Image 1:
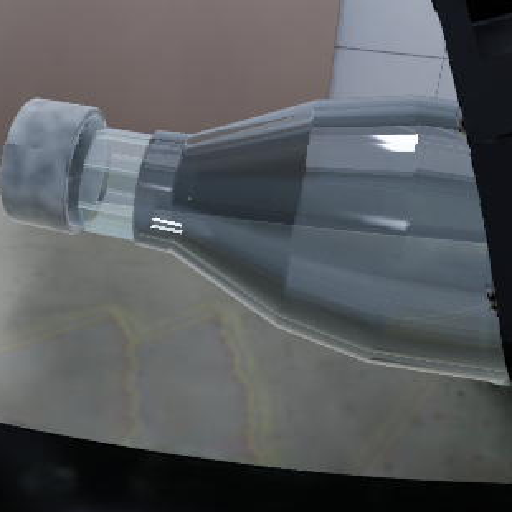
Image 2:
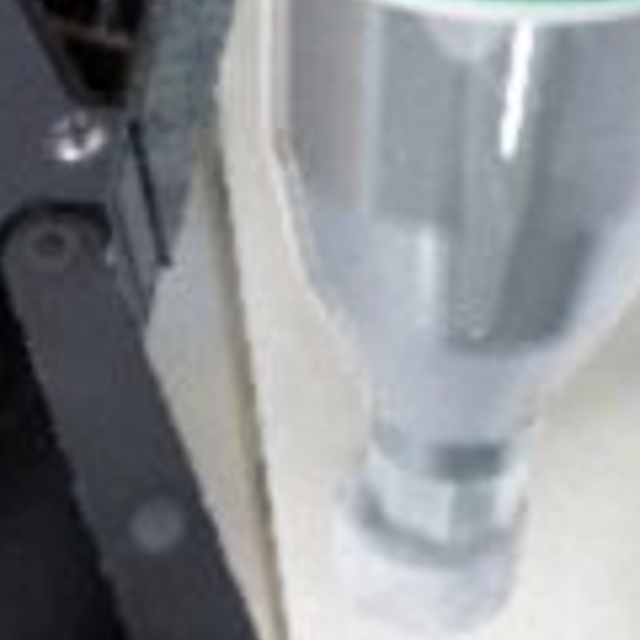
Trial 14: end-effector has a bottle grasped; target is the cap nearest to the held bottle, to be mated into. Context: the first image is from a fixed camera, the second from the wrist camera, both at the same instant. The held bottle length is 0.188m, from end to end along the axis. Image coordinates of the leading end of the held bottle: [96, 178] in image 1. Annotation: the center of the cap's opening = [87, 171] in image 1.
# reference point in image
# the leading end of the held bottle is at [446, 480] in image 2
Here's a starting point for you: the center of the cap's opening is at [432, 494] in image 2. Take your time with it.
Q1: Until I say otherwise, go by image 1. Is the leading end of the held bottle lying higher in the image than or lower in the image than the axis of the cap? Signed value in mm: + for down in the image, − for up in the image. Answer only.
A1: 1.2
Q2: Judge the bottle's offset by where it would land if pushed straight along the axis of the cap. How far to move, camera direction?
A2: 1.5 mm away from the camera.
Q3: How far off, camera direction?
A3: 1.5 mm too close to the camera.
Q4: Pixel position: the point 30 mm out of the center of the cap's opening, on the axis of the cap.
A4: [218, 195]
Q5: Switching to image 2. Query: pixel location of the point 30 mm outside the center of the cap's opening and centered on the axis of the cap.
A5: [447, 340]
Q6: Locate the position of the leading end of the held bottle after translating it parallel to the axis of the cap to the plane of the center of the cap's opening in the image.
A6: [445, 494]
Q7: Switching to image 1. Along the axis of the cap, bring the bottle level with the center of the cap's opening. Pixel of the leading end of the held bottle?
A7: [84, 176]
